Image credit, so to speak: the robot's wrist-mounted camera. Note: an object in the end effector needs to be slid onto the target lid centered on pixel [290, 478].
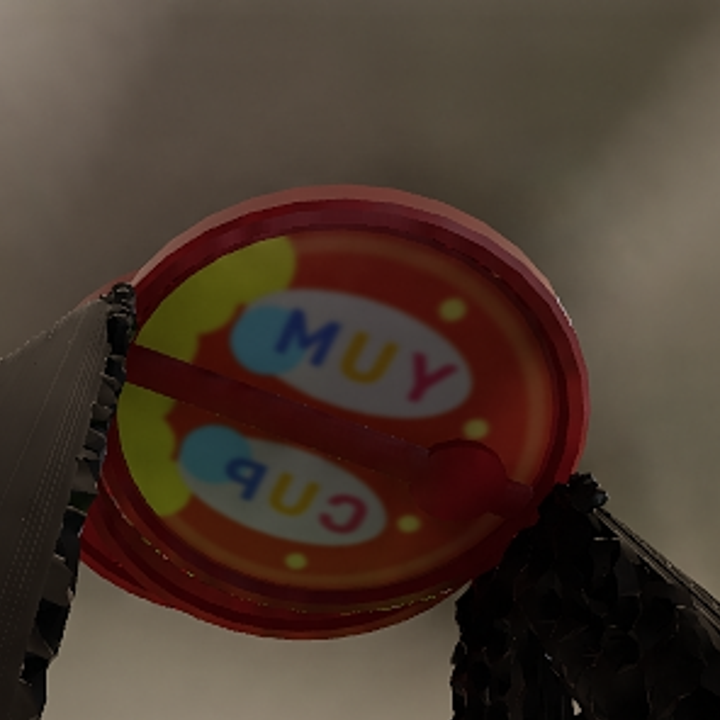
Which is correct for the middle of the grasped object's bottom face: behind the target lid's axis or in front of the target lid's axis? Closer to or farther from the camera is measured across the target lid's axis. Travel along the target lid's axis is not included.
In front
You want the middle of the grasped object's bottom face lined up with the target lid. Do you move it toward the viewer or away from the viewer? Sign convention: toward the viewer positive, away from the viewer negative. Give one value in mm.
-10.0
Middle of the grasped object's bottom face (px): (325, 414)
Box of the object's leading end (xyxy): [93, 186, 582, 591]
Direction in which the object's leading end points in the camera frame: [0.16, -0.55, 0.82]
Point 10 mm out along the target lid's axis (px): (288, 532)
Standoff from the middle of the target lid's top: 2.4 mm
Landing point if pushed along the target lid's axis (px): (325, 402)
